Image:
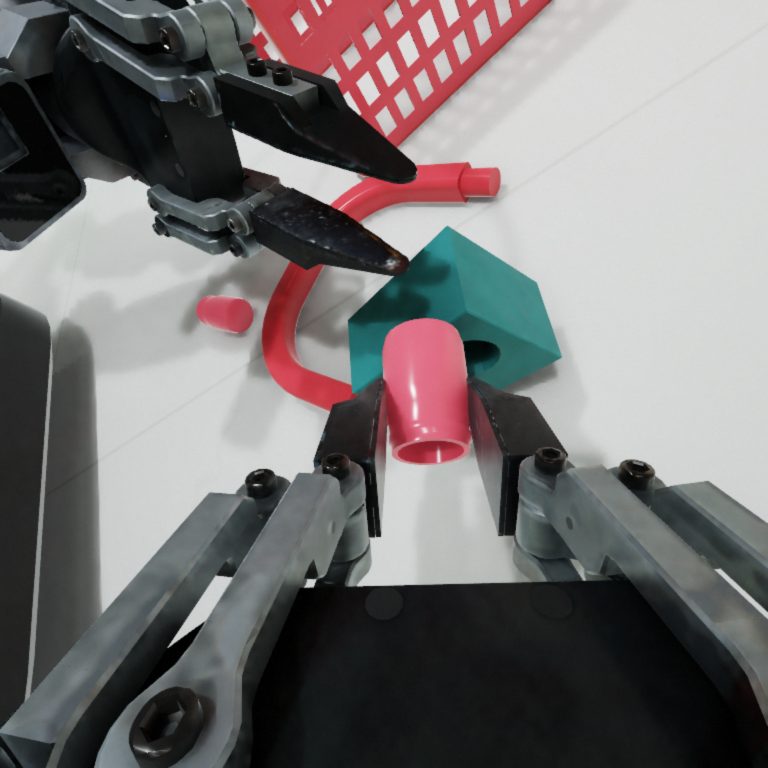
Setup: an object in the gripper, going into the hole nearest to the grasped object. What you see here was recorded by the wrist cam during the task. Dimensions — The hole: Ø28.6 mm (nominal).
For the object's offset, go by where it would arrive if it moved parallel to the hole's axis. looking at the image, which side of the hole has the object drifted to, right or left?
left

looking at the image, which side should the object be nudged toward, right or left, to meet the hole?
right

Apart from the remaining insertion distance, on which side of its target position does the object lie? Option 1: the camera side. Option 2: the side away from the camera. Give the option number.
1

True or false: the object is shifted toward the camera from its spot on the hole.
True

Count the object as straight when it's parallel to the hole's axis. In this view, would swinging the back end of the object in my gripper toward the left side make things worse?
Yes

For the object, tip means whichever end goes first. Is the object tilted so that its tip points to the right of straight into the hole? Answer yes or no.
yes

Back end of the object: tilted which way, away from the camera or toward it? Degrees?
Toward the camera, 2°
